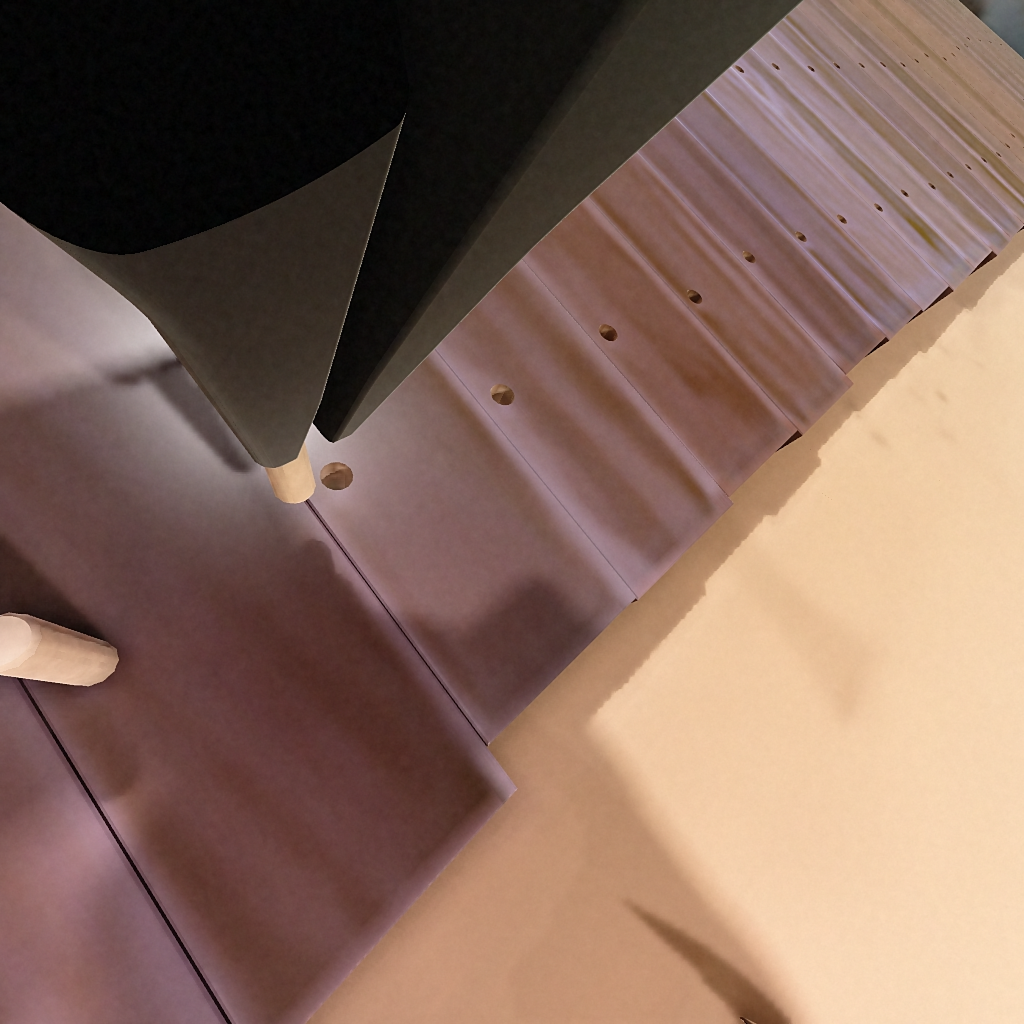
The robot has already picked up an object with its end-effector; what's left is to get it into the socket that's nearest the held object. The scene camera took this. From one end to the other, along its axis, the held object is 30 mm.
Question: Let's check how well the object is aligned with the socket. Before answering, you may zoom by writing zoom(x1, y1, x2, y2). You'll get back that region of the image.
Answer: zoom(190, 390, 390, 590)
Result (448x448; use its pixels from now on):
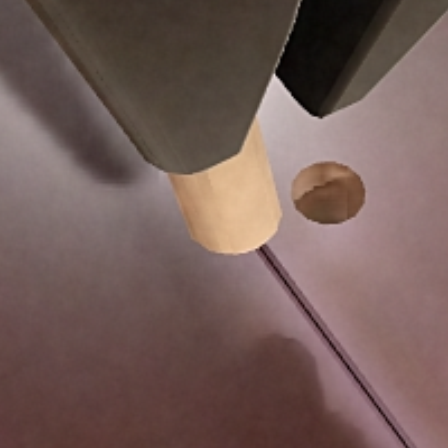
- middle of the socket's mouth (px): (328, 193)
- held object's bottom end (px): (236, 225)
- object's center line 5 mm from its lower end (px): (221, 174)
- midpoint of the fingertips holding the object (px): (201, 46)
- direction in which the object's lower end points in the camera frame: [-0.17, 0.58, 0.80]
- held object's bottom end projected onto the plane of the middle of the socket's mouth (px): (246, 281)
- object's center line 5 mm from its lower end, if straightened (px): (230, 190)
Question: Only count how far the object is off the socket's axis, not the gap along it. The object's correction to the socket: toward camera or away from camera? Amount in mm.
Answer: Away from camera, 6.9 mm.
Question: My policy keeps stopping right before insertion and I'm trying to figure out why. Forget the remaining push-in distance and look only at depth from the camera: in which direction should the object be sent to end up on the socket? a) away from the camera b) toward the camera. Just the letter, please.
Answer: a
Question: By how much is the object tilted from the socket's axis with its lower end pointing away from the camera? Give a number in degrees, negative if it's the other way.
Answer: -14
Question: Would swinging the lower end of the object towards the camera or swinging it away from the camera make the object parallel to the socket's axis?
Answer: away
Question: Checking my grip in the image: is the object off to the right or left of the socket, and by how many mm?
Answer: Left, 6.1 mm
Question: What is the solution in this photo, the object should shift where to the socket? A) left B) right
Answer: B
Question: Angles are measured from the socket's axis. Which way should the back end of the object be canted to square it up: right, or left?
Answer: It should be canted right.
